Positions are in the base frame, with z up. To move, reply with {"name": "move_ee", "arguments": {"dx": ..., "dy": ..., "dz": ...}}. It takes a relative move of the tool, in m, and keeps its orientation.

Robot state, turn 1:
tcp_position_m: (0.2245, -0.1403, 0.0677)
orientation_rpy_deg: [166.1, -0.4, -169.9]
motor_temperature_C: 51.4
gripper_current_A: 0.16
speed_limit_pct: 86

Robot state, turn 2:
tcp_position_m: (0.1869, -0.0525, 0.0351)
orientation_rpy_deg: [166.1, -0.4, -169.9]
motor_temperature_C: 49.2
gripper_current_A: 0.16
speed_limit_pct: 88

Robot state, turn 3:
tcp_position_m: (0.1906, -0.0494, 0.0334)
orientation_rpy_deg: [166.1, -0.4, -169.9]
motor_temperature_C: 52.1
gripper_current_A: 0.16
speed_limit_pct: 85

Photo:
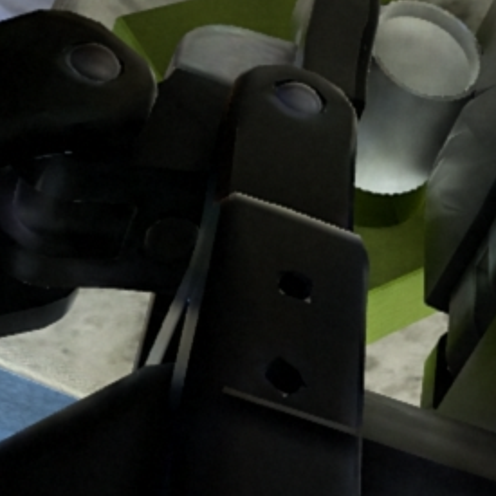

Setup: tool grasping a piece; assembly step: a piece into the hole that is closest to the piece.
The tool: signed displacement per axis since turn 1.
(-0.0339, 0.0909, -0.0343)
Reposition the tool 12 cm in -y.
{"name": "move_ee", "arguments": {"dx": 0.0000, "dy": -0.1200, "dz": 0.0000}}
